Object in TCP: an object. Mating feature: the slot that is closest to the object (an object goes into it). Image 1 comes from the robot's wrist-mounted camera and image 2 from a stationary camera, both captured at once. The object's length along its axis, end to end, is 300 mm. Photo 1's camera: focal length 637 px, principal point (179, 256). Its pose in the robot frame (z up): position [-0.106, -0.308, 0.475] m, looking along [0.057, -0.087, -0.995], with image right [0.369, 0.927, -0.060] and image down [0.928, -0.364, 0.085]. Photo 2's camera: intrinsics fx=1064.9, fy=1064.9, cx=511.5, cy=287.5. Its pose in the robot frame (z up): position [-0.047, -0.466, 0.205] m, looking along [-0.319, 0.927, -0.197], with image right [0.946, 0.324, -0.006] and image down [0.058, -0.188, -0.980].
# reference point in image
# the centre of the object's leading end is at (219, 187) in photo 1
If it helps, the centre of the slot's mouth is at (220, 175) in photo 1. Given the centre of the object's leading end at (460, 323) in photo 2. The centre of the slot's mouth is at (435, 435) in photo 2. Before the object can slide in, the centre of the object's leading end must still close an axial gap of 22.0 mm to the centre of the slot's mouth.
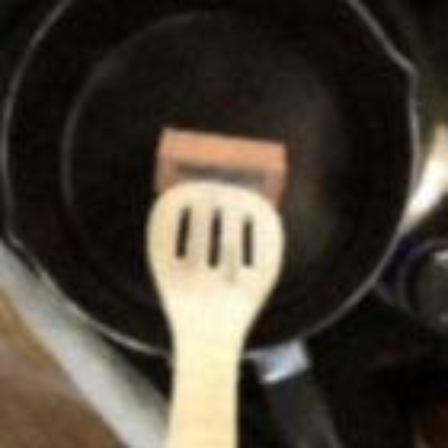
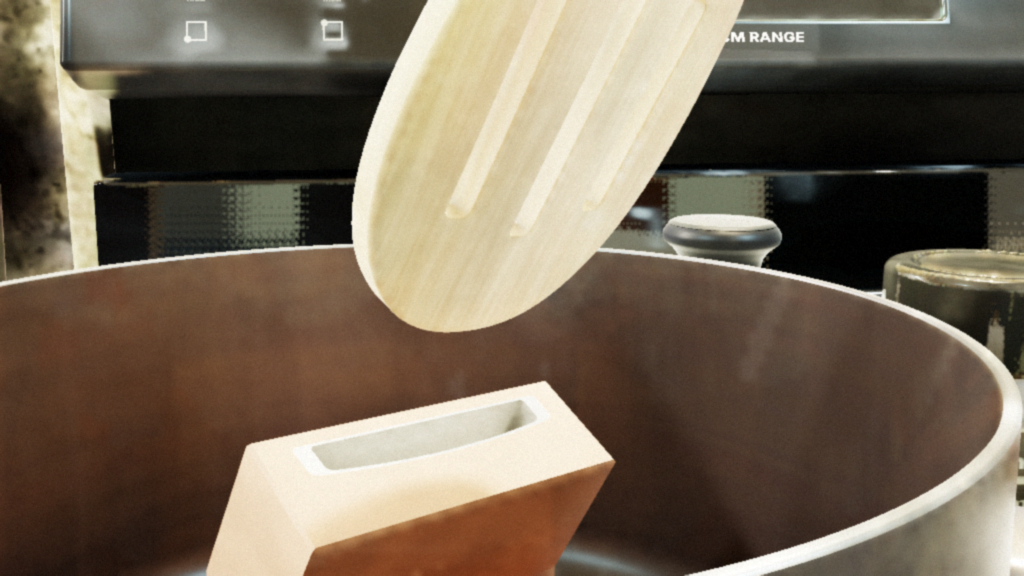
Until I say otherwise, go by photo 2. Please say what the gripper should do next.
Move the object 4 mm to the right and 3 mm nearer to the camera. Then push it straight in.
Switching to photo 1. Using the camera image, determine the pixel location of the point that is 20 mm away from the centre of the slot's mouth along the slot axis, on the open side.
(218, 194)
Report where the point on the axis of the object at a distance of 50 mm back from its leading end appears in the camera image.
(215, 246)
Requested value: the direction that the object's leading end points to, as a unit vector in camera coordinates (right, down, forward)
[0.08, -0.58, 0.81]
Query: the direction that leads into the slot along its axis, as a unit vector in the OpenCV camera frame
[0.08, -0.57, 0.81]
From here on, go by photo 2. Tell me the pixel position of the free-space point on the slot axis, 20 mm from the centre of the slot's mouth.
(473, 350)
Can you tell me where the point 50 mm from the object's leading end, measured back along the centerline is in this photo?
(577, 59)
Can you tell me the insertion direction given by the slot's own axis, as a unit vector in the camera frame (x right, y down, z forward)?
[-0.36, 0.78, 0.52]
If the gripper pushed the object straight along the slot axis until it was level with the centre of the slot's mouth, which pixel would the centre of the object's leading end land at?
(420, 417)
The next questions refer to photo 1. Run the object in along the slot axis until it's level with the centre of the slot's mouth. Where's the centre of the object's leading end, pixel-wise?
(220, 166)
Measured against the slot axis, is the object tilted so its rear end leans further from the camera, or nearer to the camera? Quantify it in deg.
0°
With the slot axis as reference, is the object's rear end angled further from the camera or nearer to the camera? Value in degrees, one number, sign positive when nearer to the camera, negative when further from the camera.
0
